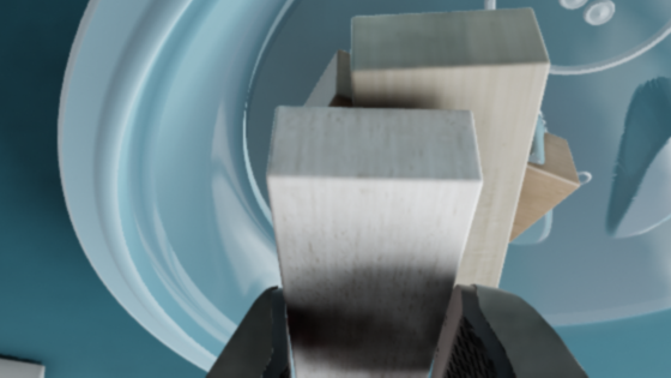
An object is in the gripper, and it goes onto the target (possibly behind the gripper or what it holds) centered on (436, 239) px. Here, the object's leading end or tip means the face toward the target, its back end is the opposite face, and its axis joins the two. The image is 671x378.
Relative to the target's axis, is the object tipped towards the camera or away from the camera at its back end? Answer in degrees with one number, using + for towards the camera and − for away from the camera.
-1

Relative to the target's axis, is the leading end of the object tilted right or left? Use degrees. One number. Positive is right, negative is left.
1

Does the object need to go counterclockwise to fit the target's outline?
Yes

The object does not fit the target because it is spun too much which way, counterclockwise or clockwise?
clockwise

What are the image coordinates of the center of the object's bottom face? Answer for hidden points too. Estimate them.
x=364, y=263

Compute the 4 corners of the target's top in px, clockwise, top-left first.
x=348, y=72, x=553, y=63, x=488, y=337, x=370, y=339

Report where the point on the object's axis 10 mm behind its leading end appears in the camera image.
x=364, y=307

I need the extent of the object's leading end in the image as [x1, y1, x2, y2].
[275, 104, 472, 355]

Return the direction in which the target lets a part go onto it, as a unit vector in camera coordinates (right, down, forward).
[0.02, -0.75, 0.66]

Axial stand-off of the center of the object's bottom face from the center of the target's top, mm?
3.0 mm

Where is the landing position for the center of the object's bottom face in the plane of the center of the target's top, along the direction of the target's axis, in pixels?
x=364, y=251

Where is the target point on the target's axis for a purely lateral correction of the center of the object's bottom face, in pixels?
x=437, y=252
